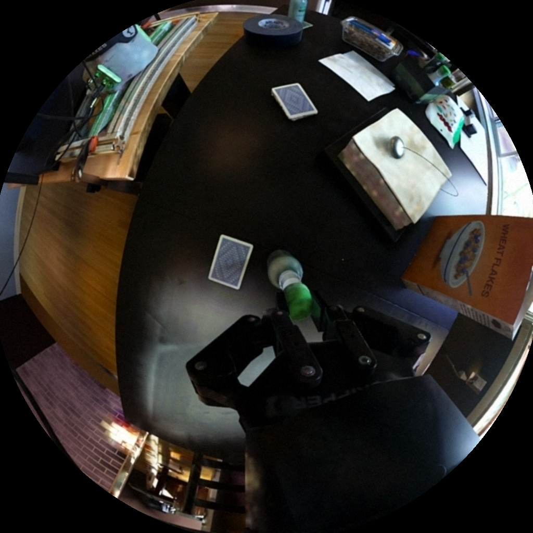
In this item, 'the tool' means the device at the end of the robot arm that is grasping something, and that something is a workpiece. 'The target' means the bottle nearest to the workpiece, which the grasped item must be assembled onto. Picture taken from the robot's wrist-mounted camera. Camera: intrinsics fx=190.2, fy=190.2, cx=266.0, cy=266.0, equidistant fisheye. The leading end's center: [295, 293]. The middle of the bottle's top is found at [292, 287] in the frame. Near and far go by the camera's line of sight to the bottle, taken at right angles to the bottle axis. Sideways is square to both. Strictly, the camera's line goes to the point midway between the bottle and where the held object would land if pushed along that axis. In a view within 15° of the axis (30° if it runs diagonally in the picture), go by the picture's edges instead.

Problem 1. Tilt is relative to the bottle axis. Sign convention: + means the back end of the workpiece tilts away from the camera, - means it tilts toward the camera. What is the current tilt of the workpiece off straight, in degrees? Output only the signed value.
+16

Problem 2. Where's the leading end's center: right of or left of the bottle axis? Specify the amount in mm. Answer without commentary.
0 mm

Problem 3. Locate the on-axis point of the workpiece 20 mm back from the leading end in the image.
[299, 307]

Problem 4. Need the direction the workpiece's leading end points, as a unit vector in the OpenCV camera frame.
[-0.05, -0.46, 0.89]

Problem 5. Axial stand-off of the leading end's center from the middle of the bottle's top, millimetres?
Hard to tell at this size: probably 14 to 35 mm. A closer look would help.

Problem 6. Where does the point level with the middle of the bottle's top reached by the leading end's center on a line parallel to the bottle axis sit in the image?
[292, 288]
